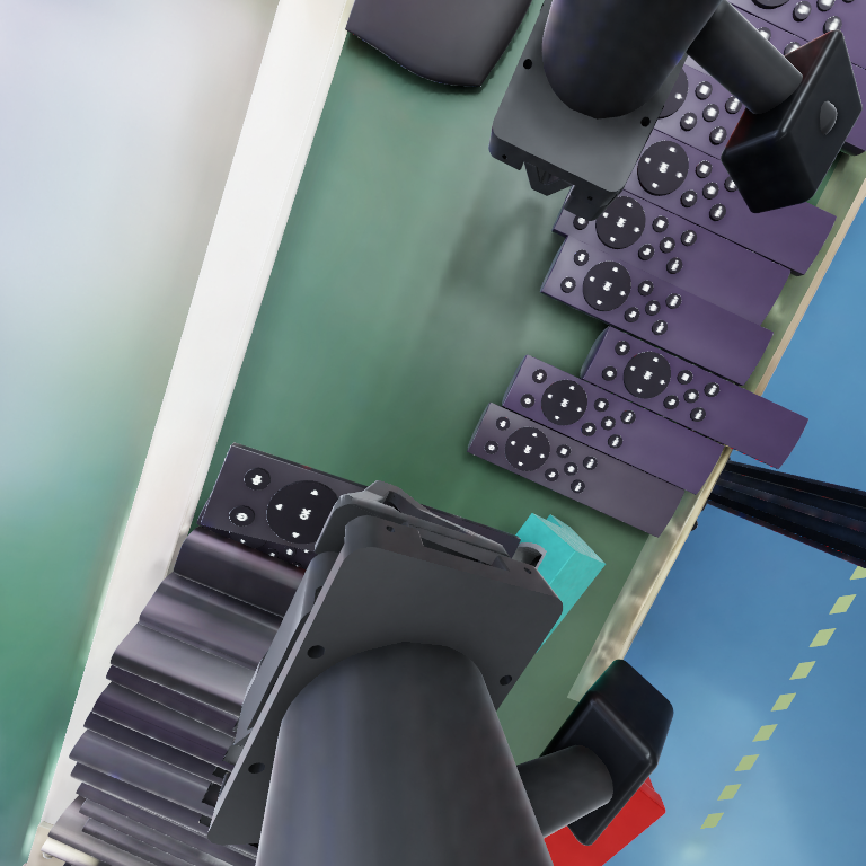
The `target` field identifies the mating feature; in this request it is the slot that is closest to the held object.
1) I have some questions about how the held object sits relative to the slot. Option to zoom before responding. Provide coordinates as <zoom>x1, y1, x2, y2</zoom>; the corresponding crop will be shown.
<zoom>220, 320, 620, 720</zoom>
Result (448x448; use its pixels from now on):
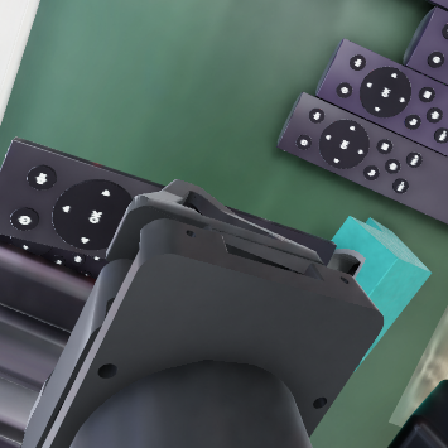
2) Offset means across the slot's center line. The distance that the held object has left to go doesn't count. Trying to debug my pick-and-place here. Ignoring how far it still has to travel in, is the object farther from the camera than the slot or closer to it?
Farther
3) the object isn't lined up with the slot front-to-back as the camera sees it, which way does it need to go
forward, toward the camera
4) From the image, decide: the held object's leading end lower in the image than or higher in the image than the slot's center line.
Higher
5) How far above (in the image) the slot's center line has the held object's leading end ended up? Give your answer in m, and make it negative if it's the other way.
0.0057
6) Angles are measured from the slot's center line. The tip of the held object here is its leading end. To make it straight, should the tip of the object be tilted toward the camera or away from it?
The tip should be tilted 15.6° away from the camera.
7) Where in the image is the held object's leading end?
[314, 269]
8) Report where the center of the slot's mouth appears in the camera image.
[327, 283]
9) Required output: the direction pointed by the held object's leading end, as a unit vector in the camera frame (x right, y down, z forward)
[0.86, 0.37, 0.35]
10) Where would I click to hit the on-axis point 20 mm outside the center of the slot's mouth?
[306, 278]
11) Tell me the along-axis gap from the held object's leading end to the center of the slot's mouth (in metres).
0.0093 m
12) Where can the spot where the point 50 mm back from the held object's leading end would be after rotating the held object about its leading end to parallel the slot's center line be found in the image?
[255, 251]
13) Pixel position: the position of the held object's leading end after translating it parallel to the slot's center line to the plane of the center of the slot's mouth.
[323, 272]
